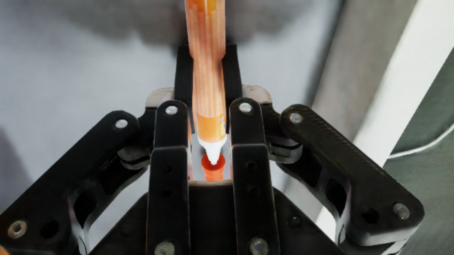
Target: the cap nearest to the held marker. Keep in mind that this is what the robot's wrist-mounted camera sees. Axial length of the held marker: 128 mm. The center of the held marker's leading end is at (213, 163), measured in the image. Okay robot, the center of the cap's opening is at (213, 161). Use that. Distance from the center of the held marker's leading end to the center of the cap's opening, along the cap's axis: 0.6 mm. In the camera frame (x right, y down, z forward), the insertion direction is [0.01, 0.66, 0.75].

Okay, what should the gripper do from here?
It's lined up and straight, so guide it straight in.
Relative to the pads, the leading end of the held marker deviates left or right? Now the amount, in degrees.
0°
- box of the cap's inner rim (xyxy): [202, 152, 223, 169]
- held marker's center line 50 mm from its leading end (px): (210, 103)
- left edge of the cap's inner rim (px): (202, 161)
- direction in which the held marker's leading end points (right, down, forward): [0.01, 0.66, 0.75]
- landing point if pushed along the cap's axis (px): (213, 163)
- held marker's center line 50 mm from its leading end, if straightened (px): (209, 103)
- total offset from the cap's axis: 1.9 mm
